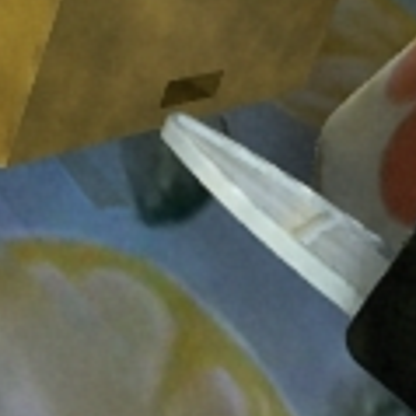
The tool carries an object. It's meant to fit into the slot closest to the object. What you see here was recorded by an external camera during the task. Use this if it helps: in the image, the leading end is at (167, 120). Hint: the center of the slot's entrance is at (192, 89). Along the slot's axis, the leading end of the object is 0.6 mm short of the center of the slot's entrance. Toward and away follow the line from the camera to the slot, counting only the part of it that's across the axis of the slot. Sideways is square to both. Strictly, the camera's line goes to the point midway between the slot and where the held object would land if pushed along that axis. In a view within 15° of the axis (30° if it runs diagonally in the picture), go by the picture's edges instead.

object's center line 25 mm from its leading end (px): (336, 252)
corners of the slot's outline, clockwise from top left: (168, 81), (225, 69), (215, 96), (157, 109)
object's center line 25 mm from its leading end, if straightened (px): (335, 242)
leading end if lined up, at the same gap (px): (196, 91)
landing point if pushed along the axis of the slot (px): (163, 118)
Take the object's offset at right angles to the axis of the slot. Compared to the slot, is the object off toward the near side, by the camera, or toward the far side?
Toward the near side, 1.8 mm.
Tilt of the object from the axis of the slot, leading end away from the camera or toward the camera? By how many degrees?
toward, 5 degrees
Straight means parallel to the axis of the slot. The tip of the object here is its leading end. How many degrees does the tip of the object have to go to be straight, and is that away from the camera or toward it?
5°, away from the camera
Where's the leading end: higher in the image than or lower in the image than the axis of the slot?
lower
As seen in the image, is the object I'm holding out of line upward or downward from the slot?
downward
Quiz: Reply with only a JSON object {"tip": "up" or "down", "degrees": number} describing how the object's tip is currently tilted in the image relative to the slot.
{"tip": "up", "degrees": 2}
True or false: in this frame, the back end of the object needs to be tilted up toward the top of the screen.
True
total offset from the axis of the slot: 5.1 mm
